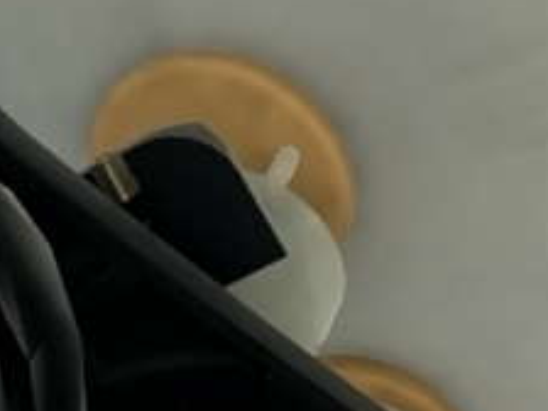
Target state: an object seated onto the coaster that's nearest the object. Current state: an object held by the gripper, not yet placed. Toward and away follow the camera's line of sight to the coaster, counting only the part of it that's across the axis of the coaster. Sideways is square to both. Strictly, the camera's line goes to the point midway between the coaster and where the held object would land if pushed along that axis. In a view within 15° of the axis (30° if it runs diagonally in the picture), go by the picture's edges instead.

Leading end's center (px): (234, 262)
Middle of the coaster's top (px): (211, 190)
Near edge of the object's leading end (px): (286, 183)
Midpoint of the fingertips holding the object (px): (216, 282)
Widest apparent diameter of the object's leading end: 226 px
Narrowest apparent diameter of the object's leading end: 170 px
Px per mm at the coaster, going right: 3.8
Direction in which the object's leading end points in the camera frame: [0.28, -0.51, 0.82]
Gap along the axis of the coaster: 17 mm
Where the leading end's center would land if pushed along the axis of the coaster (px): (256, 223)

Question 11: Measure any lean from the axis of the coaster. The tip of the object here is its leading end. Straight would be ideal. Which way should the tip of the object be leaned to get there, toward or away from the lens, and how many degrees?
Toward the lens, 1.7°

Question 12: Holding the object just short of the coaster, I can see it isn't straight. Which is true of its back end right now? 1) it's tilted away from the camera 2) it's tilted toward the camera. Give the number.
2
